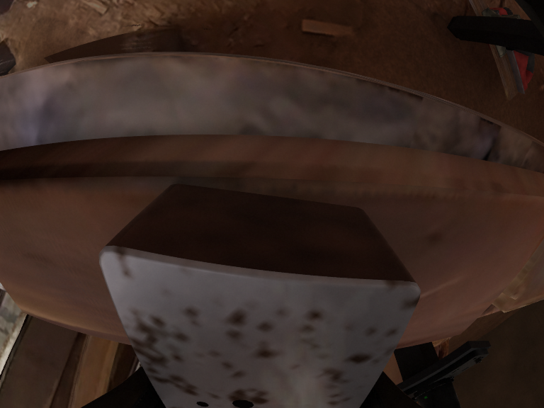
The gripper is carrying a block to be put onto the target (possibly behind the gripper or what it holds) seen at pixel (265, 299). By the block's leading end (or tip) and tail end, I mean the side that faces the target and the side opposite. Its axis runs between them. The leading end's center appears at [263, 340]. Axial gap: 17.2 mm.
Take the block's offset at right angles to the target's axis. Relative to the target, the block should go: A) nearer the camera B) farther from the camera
A
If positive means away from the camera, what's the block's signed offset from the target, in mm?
+6 mm
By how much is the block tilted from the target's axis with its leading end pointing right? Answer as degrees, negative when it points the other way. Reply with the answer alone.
3
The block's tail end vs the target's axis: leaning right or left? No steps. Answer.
Left
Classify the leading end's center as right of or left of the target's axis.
Left
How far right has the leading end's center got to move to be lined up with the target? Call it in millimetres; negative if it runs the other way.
1
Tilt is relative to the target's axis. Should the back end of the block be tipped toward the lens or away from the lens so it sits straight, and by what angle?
Away from the lens, 12°
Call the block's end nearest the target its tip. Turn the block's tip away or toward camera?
toward
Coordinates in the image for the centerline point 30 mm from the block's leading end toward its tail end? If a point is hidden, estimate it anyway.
[261, 406]
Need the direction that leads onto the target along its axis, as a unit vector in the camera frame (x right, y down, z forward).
[-0.05, -0.56, 0.83]
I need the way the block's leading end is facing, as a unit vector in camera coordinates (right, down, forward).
[0.01, -0.37, 0.93]
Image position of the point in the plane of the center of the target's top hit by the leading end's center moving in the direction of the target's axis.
[262, 306]
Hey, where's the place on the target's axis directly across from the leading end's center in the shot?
[267, 334]
